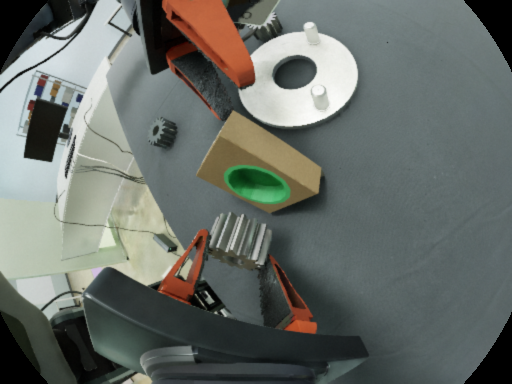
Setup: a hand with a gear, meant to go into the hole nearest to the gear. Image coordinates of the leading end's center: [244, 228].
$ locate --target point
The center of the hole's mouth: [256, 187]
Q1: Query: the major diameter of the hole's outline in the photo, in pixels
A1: 59

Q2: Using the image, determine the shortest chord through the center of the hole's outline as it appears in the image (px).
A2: 29

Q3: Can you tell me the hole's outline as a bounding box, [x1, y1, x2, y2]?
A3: [228, 168, 285, 202]

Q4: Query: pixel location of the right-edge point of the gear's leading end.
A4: [272, 236]

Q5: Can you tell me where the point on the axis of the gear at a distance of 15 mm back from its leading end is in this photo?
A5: [238, 246]

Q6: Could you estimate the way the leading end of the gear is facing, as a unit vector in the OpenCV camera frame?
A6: [0.25, -0.78, 0.58]

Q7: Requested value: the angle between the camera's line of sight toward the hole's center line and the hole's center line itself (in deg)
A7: 61

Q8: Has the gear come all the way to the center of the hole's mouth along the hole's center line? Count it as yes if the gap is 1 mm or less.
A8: No

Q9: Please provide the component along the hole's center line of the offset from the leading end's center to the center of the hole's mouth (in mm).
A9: 29.2

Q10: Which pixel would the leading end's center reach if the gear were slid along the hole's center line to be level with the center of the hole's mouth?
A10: [255, 193]

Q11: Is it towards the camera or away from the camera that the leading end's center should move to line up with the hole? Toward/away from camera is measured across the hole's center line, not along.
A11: Towards

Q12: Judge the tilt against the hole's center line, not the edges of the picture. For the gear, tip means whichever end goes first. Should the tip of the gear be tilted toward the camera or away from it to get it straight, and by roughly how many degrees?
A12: Toward the camera, 8°

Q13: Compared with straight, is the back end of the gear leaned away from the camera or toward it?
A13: Toward the camera
